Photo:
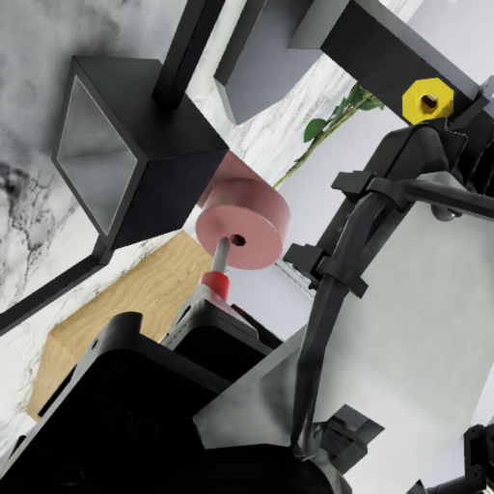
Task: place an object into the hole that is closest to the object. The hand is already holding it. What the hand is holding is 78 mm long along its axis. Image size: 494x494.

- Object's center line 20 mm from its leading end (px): (220, 261)
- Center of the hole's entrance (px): (237, 240)
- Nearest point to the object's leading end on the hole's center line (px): (235, 245)
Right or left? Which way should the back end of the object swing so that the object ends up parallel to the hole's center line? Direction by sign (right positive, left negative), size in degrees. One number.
-6.7
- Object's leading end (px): (225, 238)
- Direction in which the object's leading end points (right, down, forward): [0.11, -0.63, 0.77]
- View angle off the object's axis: 39.0°
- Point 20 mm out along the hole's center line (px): (227, 265)
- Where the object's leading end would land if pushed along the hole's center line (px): (228, 233)
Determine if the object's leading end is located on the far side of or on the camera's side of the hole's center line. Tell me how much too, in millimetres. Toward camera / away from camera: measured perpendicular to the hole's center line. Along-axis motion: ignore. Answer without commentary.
2.5 mm to the camera's side
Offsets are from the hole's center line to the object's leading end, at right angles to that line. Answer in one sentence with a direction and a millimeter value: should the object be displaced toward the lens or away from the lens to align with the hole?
It should be displaced 2.5 mm away from the lens.
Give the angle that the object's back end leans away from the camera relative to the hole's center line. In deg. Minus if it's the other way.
-11.0
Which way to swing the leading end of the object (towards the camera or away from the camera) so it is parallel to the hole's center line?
Towards
